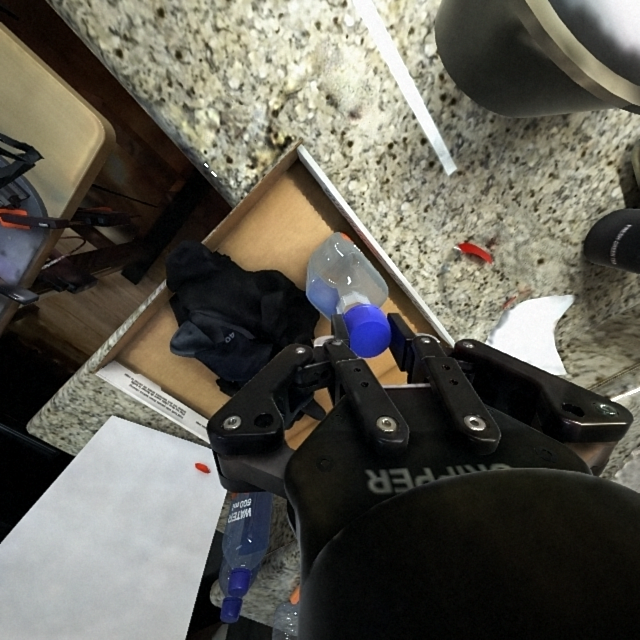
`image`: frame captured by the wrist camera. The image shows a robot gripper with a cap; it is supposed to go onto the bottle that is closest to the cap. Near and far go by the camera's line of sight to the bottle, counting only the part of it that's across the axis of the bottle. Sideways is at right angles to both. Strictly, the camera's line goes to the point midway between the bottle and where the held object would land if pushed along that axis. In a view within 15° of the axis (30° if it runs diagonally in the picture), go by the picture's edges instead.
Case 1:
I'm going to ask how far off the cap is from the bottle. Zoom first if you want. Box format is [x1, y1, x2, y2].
[310, 270, 410, 370]
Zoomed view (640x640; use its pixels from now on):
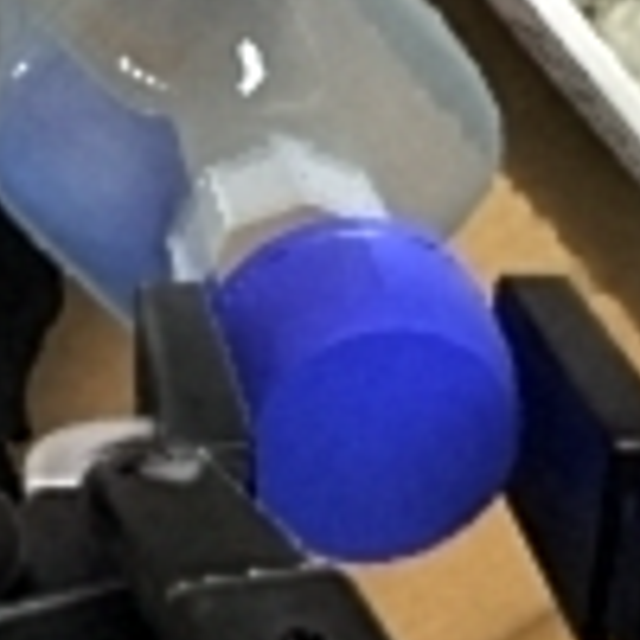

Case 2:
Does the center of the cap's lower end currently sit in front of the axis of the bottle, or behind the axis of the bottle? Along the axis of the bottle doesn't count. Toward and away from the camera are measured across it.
behind

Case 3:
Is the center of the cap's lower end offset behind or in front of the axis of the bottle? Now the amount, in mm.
behind, 2 mm
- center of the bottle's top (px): (299, 298)
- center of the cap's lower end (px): (339, 352)
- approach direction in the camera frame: [-0.03, -0.43, 0.90]
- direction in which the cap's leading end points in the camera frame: [-0.04, -0.40, 0.91]
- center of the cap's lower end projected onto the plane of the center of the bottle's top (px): (322, 310)
